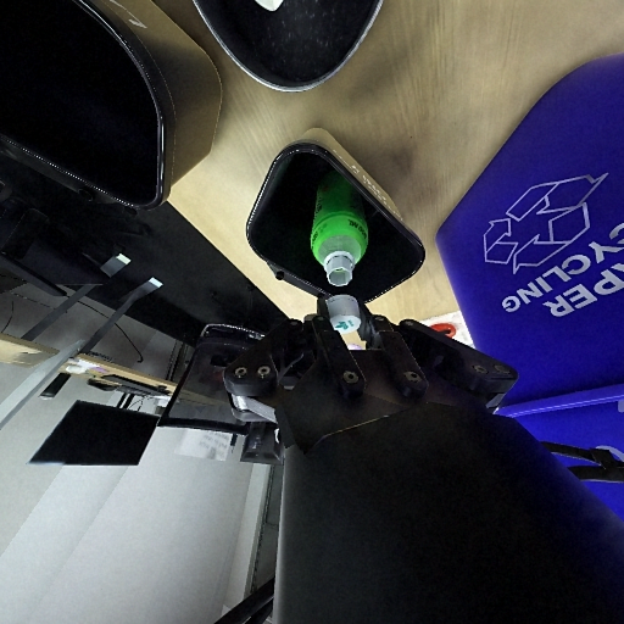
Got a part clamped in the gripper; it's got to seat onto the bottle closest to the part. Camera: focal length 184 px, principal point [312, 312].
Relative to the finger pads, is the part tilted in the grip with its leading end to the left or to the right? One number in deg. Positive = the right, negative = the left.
0
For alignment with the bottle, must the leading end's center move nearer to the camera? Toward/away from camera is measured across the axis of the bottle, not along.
Yes
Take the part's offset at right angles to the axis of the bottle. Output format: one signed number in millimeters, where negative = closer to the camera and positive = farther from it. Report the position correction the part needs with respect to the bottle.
-5
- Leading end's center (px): [340, 305]
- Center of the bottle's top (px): [339, 277]
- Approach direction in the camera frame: [0.08, -0.79, 0.61]
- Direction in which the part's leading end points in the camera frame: [-0.02, -0.80, 0.60]
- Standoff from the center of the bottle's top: 31 mm
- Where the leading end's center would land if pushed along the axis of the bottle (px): [339, 281]
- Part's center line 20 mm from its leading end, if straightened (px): [340, 324]
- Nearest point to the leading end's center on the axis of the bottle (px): [339, 301]
